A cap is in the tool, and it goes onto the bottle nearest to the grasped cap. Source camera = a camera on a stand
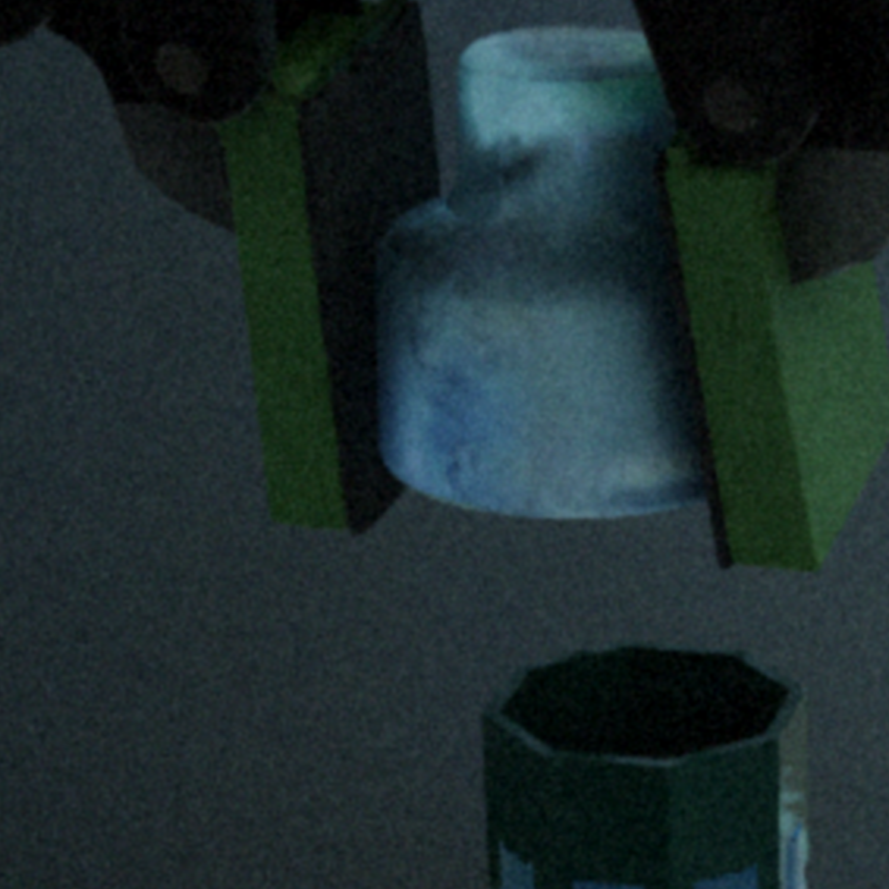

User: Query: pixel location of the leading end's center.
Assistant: [583, 457]
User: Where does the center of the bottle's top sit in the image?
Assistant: [645, 701]
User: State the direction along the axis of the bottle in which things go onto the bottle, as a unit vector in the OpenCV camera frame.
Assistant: [0.00, 0.92, 0.39]
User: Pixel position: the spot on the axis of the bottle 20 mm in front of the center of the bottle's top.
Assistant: [640, 492]
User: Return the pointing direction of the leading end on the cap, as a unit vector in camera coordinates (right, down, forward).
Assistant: [0.00, 0.93, 0.37]
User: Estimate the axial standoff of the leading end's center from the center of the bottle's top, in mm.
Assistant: 25.3 mm
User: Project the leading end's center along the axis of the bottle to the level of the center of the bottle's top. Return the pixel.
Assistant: [591, 727]
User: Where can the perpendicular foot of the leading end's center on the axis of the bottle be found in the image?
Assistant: [639, 434]
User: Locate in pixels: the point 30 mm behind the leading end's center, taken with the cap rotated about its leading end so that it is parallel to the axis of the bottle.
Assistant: [573, 116]
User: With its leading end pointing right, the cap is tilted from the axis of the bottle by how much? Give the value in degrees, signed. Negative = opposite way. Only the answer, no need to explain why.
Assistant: 0
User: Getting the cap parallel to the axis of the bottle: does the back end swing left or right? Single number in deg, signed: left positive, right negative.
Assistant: 0
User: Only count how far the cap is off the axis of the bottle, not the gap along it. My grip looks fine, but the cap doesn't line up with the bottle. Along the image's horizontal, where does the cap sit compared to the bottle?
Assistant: To the left of it.
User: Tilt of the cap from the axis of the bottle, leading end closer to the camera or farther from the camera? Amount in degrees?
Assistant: closer, 1 degree
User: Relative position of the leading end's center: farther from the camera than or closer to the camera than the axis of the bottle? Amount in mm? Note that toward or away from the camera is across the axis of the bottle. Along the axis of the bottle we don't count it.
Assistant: closer, 5.6 mm
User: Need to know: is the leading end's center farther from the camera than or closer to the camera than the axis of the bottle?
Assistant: closer
